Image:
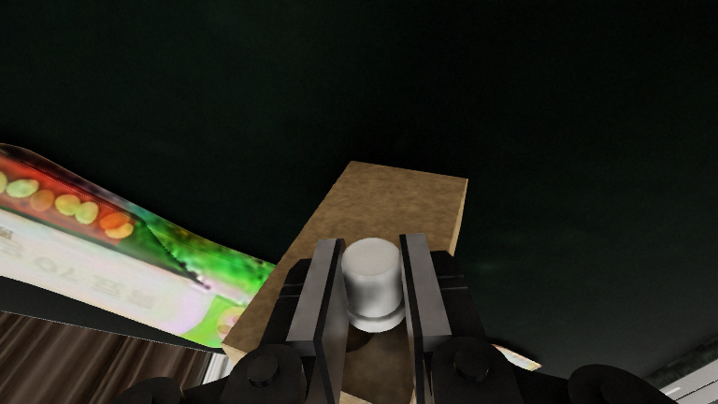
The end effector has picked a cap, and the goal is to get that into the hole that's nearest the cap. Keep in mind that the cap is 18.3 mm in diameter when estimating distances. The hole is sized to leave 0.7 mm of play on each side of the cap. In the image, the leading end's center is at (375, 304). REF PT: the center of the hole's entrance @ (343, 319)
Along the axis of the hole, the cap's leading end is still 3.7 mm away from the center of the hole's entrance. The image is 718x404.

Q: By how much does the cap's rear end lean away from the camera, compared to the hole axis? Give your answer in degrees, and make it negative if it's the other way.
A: 5

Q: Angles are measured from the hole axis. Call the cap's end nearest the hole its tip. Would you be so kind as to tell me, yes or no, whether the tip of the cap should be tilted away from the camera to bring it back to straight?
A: Yes

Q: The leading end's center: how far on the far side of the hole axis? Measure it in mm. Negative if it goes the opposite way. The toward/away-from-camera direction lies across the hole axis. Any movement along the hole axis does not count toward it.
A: 0.9

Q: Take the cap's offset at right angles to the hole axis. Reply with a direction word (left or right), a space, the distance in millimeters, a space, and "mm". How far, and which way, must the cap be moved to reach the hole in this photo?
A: left 9.5 mm
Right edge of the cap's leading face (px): (407, 299)
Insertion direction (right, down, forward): [0.08, 0.76, 0.64]
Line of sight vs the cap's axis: 38°
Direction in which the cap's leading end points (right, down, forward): [0.09, 0.81, 0.58]
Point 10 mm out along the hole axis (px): (339, 299)
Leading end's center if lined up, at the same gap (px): (342, 312)
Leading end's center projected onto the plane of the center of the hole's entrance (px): (376, 311)
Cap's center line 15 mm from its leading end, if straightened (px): (372, 271)
